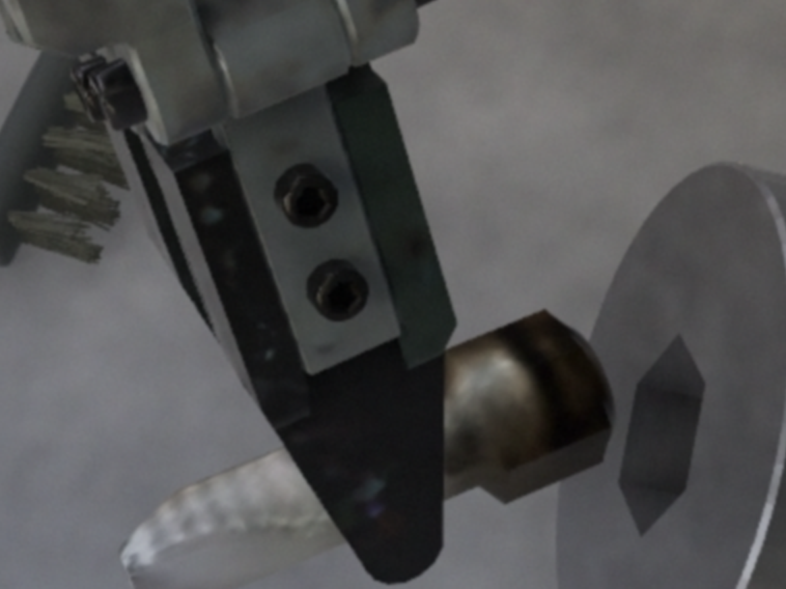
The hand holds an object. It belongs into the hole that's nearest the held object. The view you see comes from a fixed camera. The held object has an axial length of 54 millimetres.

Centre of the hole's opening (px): (660, 435)
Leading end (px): (593, 377)
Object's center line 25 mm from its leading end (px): (385, 464)
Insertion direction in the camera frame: [0.94, 0.18, 0.30]
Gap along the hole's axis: 8 mm
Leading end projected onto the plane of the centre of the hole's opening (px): (656, 390)

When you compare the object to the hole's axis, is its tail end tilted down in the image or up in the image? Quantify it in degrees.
32.7° down

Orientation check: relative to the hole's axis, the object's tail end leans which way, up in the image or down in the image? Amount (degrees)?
32.7° down

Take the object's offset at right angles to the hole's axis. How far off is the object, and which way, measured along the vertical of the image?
5 mm toward the top

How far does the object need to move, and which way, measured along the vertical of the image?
5 mm toward the bottom

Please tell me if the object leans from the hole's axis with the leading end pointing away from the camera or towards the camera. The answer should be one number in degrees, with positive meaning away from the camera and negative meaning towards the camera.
-0.3

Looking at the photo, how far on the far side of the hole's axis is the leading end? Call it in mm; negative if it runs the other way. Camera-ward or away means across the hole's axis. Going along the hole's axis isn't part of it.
4
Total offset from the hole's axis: 6 mm
